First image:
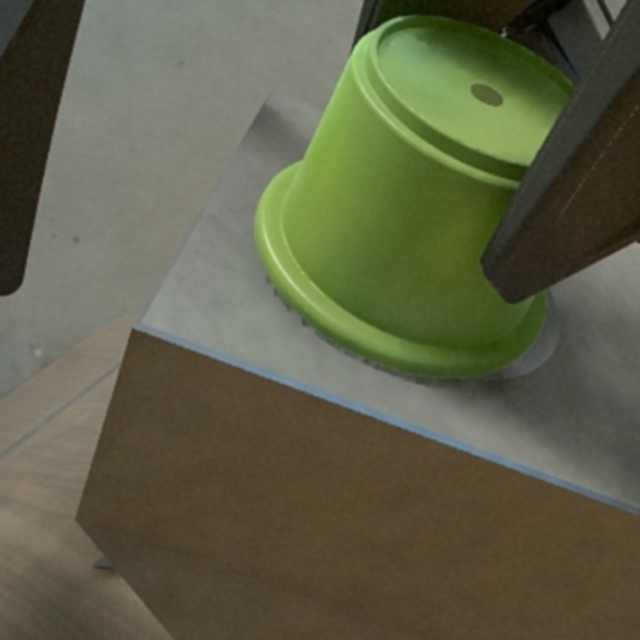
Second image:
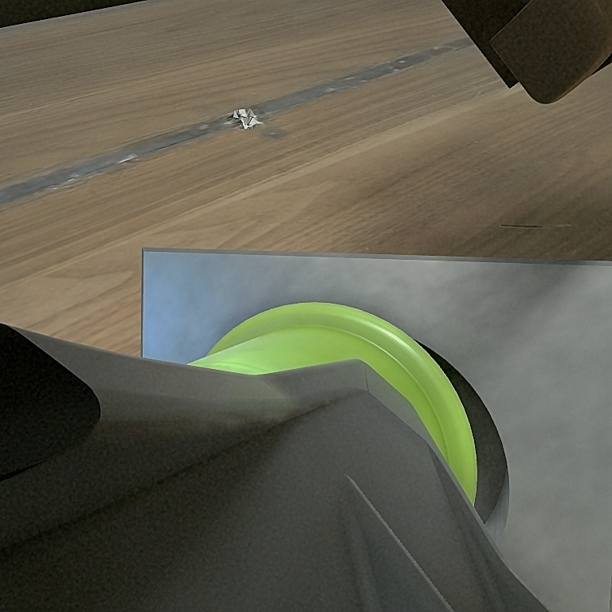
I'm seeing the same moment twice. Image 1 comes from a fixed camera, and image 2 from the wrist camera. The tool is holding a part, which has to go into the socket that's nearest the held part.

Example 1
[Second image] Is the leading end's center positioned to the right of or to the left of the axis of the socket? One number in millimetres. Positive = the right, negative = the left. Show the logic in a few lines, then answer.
Leading end at (319, 456), socket at (344, 478)
Gap along the axis ≈ 2.3 mm
Pushed straight in, it lands at (322, 452)
Its miss has a component of 21.4 px to the left
Scale that way ≈ 5.85 px/mm
Offset = 21.4 / 5.85 = 3.7 mm
Answer: -3.7
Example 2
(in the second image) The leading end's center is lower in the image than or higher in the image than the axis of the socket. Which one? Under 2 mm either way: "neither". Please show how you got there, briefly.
Leading end at (319, 456), socket at (344, 478)
Gap along the axis ≈ 2.3 mm
Pushed straight in, it lands at (322, 452)
Its miss has a component of 24.4 px toward the top of the picture
Scale that way ≈ 5.88 px/mm
Offset = 24.4 / 5.88 = 4.1 mm
Answer: Higher
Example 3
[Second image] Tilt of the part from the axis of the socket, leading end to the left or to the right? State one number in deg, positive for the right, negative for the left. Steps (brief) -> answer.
Leading end at (319, 456)
10 mm back along its center line: (295, 474)
If it were straight, that would be at (301, 475)
The difference has a component of 5.8 px to the left
At about 6.44 px/mm, that's 5.8 / 6.44 = 0.9 mm
Its rear end leans asin(0.9 / 10) = 5° that way, so its leading end points to the right
Answer: +5
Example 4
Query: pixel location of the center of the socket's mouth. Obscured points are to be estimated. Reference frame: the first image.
(422, 268)
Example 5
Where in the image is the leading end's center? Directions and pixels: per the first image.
(403, 261)
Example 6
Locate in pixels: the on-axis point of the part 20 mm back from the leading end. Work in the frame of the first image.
(449, 169)
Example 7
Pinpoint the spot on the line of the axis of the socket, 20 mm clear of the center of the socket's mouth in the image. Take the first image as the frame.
(470, 174)
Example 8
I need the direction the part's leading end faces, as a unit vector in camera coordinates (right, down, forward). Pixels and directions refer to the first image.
[-0.37, 0.70, 0.61]
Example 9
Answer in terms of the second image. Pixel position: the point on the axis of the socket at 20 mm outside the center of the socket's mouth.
(310, 525)
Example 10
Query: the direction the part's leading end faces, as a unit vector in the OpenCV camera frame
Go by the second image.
[0.37, -0.06, 0.93]
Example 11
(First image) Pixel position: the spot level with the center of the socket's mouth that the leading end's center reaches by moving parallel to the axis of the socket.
(398, 272)
